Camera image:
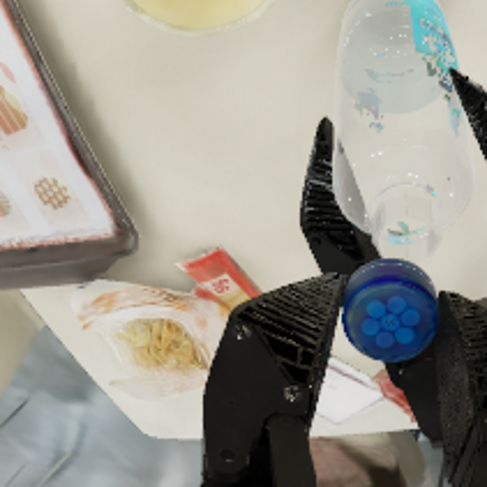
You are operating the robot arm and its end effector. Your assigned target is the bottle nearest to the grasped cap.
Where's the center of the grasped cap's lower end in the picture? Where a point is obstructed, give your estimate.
(390, 300)
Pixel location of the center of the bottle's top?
(407, 241)
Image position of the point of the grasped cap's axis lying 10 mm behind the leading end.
(390, 313)
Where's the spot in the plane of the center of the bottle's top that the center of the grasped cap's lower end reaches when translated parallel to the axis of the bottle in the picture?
(388, 240)
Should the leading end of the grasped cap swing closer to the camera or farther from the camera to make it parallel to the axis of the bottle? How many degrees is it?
25° closer
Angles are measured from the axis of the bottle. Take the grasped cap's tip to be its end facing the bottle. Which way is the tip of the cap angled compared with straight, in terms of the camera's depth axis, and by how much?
Away from the camera, 25°
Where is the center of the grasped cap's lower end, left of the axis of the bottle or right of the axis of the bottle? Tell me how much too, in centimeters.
0.67 cm left
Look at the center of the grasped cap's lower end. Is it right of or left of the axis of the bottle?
Left
